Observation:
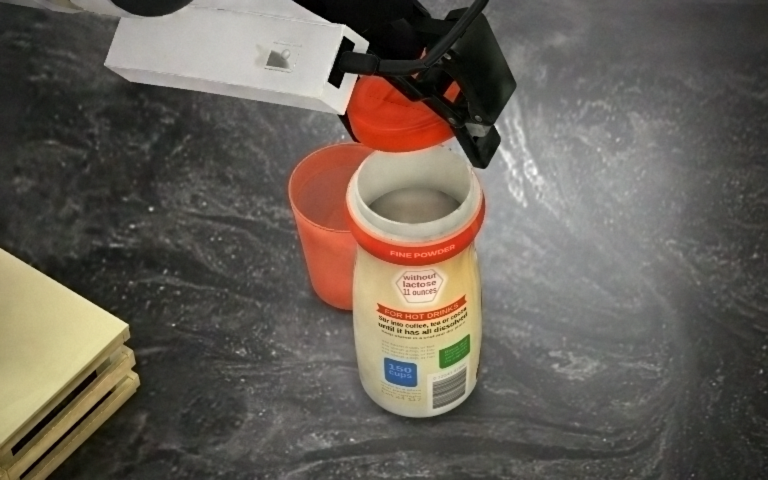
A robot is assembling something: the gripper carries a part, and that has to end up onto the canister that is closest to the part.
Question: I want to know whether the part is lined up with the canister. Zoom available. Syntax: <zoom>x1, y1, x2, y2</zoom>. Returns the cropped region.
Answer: <zoom>290, 20, 600, 330</zoom>
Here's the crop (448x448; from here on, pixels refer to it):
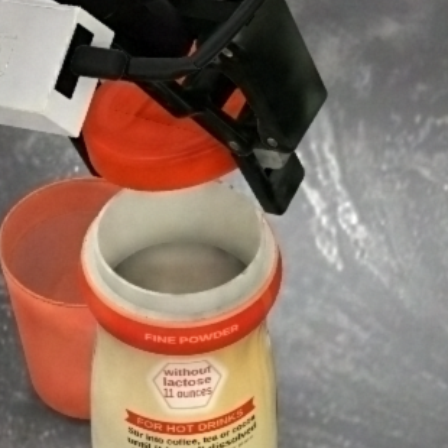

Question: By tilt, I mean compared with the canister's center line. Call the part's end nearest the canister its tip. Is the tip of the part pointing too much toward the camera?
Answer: Yes

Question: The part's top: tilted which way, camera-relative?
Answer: Away from the camera.

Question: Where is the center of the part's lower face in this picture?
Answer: (185, 128)

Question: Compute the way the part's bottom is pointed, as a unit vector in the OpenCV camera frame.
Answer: [0.26, 0.74, 0.61]

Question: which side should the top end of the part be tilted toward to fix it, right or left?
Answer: right

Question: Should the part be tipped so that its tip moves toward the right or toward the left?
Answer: Its tip should move toward the left.

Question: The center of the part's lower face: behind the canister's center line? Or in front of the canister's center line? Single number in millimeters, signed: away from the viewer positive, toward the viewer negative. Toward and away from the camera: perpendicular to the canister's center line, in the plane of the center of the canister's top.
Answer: 23.1

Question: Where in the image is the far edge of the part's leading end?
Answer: (186, 70)

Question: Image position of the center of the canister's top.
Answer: (179, 233)

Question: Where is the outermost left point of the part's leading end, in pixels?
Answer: (88, 150)

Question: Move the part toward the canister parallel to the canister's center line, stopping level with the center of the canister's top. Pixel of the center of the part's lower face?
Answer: (187, 189)
